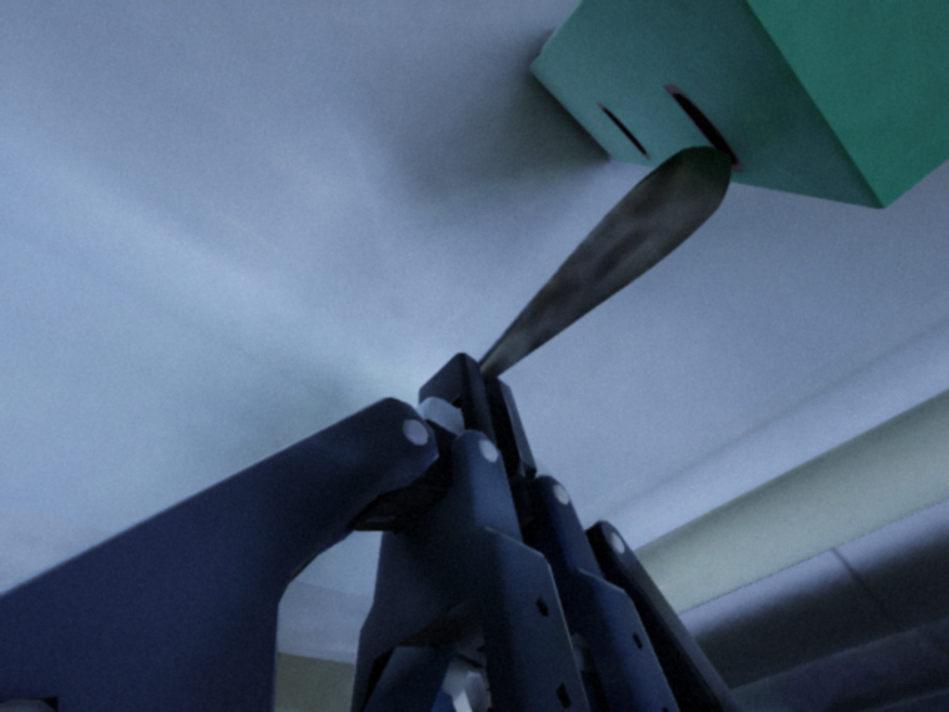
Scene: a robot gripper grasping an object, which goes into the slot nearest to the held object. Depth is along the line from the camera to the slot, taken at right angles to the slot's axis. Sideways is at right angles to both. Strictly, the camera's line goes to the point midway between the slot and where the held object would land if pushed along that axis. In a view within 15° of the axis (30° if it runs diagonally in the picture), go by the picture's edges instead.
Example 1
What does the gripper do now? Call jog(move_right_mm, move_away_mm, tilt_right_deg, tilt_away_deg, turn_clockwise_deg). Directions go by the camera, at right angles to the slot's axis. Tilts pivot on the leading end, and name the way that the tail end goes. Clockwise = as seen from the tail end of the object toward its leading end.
jog(-8.0, 2.2, 5, 6, 0)
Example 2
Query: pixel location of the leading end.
(728, 156)
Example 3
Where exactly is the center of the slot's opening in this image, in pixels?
(708, 130)
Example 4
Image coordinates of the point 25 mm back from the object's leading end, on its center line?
(642, 230)
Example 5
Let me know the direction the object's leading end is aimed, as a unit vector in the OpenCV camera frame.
[0.71, -0.64, -0.30]
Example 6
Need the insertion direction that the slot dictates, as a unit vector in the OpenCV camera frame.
[0.62, -0.67, -0.40]
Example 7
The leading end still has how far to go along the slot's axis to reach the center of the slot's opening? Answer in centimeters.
0.21 cm
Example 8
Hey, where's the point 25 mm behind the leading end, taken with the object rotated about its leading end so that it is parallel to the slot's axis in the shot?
(647, 237)
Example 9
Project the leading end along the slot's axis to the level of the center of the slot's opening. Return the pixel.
(735, 149)
